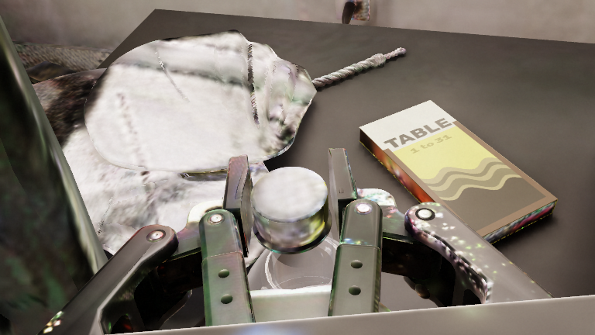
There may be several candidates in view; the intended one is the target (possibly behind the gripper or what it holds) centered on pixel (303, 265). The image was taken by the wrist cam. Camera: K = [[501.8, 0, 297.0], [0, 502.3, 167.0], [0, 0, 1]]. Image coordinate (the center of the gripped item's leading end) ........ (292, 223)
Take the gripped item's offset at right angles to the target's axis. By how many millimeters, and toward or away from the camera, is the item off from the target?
6 mm away from the camera.
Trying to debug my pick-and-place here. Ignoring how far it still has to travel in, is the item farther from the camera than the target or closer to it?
Farther
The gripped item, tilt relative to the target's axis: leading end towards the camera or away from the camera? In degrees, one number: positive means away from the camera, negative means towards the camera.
+1
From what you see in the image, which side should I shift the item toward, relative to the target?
The right
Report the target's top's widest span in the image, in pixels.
87
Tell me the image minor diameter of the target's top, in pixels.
71
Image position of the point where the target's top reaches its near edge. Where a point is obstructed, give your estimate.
(308, 303)
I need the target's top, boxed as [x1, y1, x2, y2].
[260, 231, 347, 303]
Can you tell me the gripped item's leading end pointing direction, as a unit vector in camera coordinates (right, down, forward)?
[0.07, 0.73, 0.68]
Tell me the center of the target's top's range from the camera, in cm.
21.5 cm
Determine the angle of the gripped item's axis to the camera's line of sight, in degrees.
41
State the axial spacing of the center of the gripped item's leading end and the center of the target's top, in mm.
20
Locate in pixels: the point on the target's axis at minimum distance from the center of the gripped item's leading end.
(300, 234)
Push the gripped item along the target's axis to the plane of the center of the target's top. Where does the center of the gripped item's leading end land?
(295, 253)
